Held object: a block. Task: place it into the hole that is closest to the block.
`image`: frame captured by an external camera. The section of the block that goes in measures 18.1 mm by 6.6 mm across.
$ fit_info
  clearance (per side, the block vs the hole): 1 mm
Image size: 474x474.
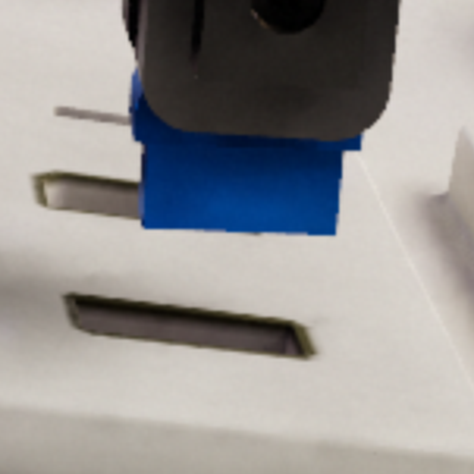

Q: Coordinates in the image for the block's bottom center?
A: [236, 221]
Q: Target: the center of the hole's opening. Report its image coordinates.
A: [189, 326]
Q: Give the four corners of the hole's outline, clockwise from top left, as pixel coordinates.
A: [73, 297], [291, 323], [305, 355], [84, 328]
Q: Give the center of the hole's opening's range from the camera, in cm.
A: 40.4 cm
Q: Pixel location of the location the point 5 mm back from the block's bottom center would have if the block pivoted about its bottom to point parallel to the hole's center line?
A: [246, 170]
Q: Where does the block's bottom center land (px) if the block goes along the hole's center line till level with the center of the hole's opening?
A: [218, 319]
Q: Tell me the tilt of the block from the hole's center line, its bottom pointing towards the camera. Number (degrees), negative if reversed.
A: -1
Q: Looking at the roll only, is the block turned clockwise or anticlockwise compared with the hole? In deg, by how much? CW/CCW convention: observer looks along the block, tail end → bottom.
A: 1 deg clockwise
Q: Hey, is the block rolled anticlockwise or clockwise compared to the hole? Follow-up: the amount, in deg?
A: 1 deg clockwise
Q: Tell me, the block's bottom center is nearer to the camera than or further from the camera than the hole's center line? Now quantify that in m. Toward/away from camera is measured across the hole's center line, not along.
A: 0.003 m further
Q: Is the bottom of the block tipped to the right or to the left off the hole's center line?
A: Right
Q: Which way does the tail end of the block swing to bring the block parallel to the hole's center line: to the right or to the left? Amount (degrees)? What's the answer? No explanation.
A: 5 deg right
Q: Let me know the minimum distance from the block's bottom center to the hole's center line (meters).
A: 0.004
